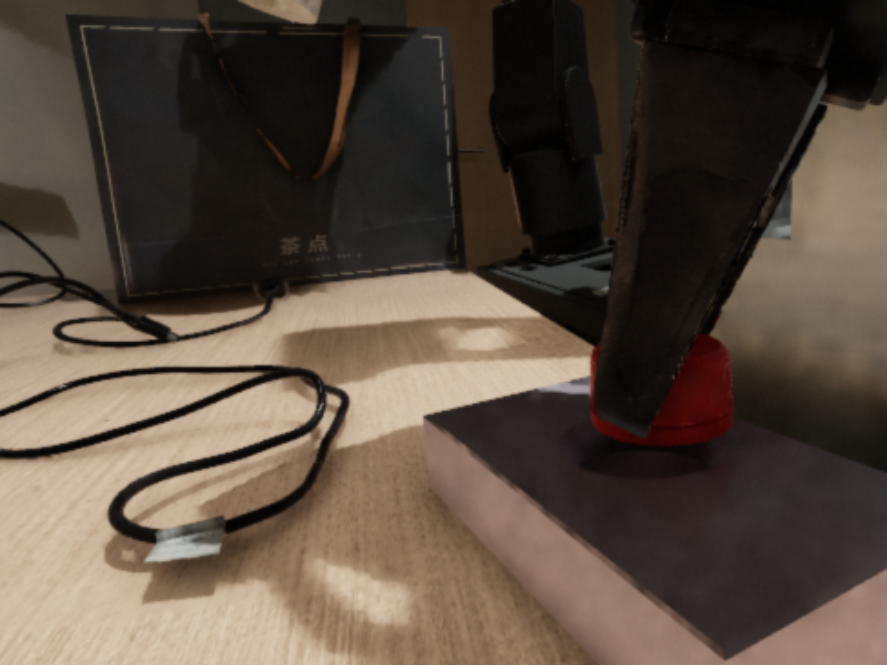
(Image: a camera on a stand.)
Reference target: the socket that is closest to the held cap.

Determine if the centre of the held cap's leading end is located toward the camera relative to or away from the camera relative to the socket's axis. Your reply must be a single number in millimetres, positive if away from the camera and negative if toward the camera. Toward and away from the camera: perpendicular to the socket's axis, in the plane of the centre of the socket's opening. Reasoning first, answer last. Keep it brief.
Bottom at [660, 418], socket at [642, 441]
Gap along the axis ≈ 3.5 mm
Pushed straight in, it lands at [661, 433]
Its miss has a component of 7.7 px away from the camera
Scale that way ≈ 1.76 px/mm
Offset = 7.7 / 1.76 = 4.4 mm
Final answer: 4.4
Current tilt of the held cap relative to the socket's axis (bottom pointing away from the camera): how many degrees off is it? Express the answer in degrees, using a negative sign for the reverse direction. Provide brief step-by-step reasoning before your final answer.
If it were straight, the held cap would be seen about 69° from end-on
It's seen about 69° from end-on
Its upper end leans 69 - 69 = 0°
Final answer: 0
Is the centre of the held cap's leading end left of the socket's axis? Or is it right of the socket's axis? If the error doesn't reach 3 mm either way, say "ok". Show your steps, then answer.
Bottom at [660, 418], socket at [642, 441]
Gap along the axis ≈ 3.5 mm
Pushed straight in, it lands at [661, 433]
Its miss has a component of 19.4 px right
Scale that way ≈ 4.61 px/mm
Offset = 19.4 / 4.61 = 4.2 mm
Final answer: right
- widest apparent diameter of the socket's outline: 171 px
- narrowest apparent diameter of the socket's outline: 67 px
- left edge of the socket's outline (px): [559, 440]
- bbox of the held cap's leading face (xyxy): [591, 396, 733, 445]
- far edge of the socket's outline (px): [642, 411]
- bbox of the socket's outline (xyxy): [558, 411, 729, 478]
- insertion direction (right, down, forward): [0.06, 0.98, 0.19]
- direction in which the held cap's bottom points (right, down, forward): [0.07, 0.98, 0.19]
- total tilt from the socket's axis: 0 degrees
